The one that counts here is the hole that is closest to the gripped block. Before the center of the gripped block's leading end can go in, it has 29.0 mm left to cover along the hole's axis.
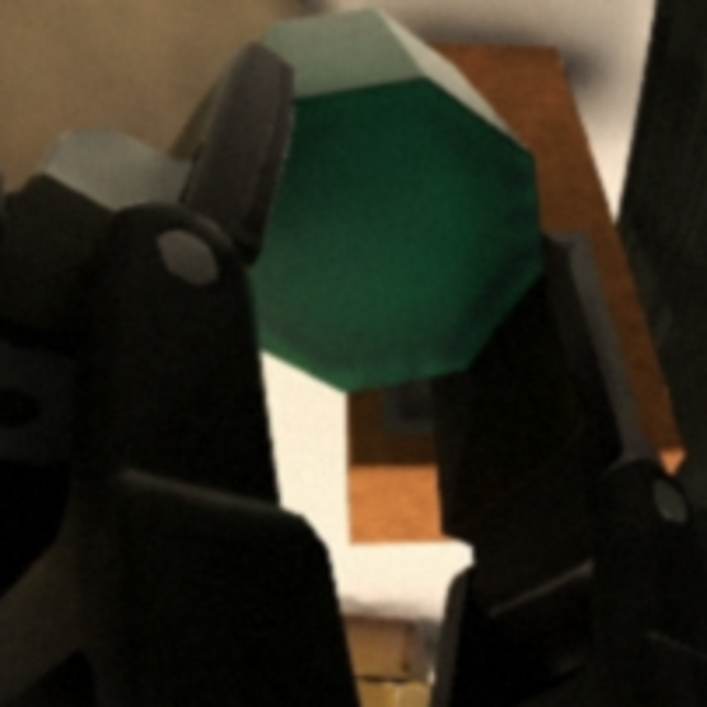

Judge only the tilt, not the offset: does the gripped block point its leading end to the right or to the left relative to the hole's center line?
Right
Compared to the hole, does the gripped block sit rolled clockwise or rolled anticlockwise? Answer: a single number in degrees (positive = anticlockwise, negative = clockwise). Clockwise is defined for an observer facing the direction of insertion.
+7
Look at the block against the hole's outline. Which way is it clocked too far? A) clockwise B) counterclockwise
B
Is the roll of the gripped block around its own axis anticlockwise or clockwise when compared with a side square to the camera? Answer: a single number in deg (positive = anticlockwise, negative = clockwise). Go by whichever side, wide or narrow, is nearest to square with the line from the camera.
+4
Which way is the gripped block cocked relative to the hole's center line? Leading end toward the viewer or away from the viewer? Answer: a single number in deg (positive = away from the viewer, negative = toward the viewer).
-17
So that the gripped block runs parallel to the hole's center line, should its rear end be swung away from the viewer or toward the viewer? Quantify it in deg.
17° toward
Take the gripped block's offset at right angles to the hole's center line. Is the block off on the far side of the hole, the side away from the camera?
No
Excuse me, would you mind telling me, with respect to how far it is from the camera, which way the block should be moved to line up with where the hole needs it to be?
Farther from the camera
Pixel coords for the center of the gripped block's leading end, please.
(381, 301)
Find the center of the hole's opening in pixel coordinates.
(498, 322)
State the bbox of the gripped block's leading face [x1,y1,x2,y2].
[307, 229, 479, 397]
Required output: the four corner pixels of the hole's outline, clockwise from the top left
(388, 242), (578, 241), (622, 410), (399, 419)
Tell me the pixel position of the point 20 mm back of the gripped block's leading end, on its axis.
(362, 173)
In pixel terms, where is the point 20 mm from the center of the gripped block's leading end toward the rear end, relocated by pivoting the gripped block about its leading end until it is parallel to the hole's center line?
(387, 199)
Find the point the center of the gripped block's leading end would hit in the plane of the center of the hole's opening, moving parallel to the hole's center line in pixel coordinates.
(375, 412)
